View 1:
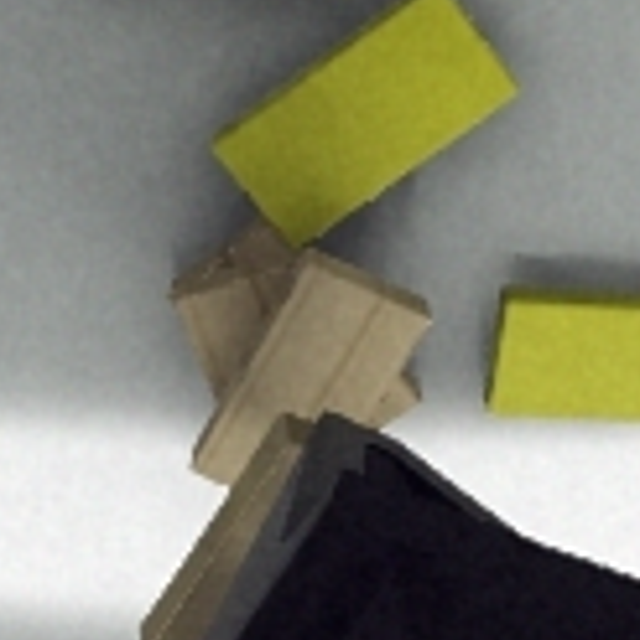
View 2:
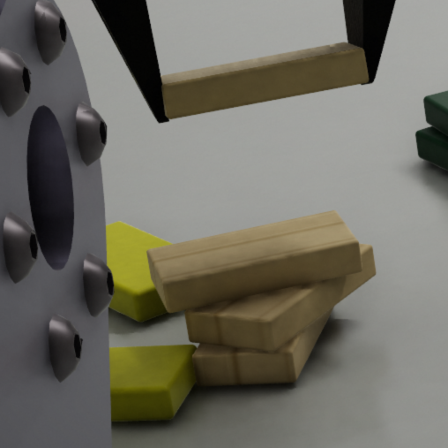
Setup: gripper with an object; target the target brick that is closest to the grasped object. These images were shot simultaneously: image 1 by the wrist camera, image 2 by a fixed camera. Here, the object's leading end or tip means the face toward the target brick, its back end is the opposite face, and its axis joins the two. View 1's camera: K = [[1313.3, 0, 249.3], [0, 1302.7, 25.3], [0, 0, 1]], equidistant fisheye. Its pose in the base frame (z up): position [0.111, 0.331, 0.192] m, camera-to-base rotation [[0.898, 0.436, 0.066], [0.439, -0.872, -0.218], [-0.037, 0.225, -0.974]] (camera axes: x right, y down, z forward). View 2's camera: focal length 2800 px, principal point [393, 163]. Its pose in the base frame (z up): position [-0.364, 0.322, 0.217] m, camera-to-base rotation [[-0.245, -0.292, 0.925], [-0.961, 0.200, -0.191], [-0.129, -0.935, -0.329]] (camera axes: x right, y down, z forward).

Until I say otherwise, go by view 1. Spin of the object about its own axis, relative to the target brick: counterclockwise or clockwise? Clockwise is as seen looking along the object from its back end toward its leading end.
clockwise
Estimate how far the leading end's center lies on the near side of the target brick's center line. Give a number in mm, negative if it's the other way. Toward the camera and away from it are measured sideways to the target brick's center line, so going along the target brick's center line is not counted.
-5.3
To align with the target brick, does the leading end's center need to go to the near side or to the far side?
near side
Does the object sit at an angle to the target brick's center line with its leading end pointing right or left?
left
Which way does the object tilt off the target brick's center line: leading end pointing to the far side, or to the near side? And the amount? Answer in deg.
near side, 6 degrees
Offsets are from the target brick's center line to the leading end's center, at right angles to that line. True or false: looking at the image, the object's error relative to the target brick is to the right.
False
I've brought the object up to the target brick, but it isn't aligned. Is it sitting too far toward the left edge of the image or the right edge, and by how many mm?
The left edge, 4.0 mm
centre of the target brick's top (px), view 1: [307, 399]
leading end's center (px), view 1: [275, 545]
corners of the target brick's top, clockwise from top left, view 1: [306, 260], [435, 318], [307, 523], [185, 472]
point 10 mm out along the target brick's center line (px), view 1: [307, 433]
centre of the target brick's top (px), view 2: [251, 244]
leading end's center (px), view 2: [262, 97]
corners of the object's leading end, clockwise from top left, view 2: [157, 111], [352, 75], [370, 82], [168, 120]
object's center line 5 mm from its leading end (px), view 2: [258, 72]
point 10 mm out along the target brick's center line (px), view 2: [244, 197]
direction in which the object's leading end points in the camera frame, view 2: [0.16, 0.98, 0.13]
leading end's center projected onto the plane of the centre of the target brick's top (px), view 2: [284, 240]
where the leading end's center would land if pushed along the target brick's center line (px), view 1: [279, 429]
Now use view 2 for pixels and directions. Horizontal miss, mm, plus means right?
6.6 mm
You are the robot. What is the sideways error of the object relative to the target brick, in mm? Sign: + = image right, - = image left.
+6.6 mm
